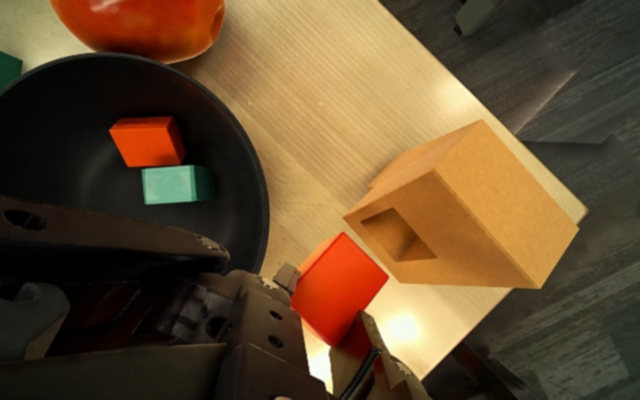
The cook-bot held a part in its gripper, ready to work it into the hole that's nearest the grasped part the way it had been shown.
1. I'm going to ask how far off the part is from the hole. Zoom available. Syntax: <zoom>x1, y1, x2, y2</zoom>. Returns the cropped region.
<zoom>250, 110, 500, 360</zoom>
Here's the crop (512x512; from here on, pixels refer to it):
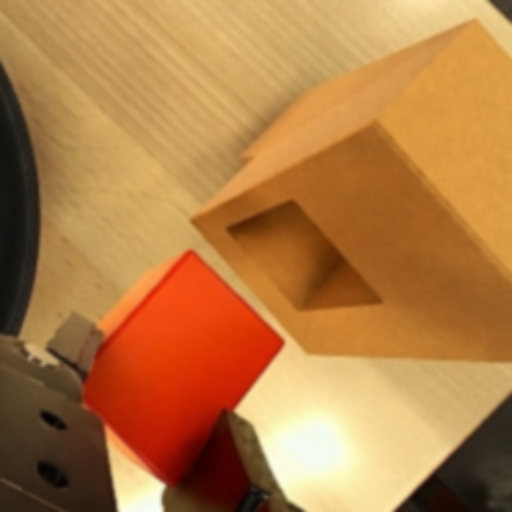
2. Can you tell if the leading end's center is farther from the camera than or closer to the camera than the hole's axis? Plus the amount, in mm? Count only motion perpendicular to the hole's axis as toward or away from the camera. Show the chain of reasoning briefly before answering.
Leading end at (210, 301), hole at (295, 261)
Gap along the axis ≈ 22.0 mm
Pushed straight in, it lands at (271, 239)
Its miss has a component of 0.4 px closer to the camera
Scale that way ≈ 1.77 px/mm
Offset = 0.4 / 1.77 = 0.2 mm
Answer: closer, 0.2 mm
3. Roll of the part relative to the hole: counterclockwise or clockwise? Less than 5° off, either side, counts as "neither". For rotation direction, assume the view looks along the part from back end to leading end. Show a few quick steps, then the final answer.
Across its leading end, its midline runs from (166, 259) to (253, 344)
Matched to the hole, that would run from (167, 259) to (252, 344)
So it's rolled about 2° counterclockwise
Answer: neither
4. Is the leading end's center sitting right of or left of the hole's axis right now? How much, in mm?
left, 7.6 mm
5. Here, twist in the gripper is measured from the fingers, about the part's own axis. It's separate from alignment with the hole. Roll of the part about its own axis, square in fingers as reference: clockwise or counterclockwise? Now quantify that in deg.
clockwise, 3°
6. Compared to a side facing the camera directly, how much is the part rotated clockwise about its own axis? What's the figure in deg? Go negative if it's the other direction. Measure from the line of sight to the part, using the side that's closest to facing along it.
11
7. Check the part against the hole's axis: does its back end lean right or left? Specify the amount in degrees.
right, 4°
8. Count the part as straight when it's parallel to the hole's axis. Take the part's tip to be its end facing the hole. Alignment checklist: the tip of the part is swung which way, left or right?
left
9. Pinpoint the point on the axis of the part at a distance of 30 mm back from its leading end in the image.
(121, 405)
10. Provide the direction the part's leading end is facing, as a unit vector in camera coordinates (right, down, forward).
[0.66, -0.67, 0.35]
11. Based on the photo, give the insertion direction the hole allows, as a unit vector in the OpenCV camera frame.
[0.70, -0.62, 0.34]
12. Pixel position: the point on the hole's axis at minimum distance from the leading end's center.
(234, 326)
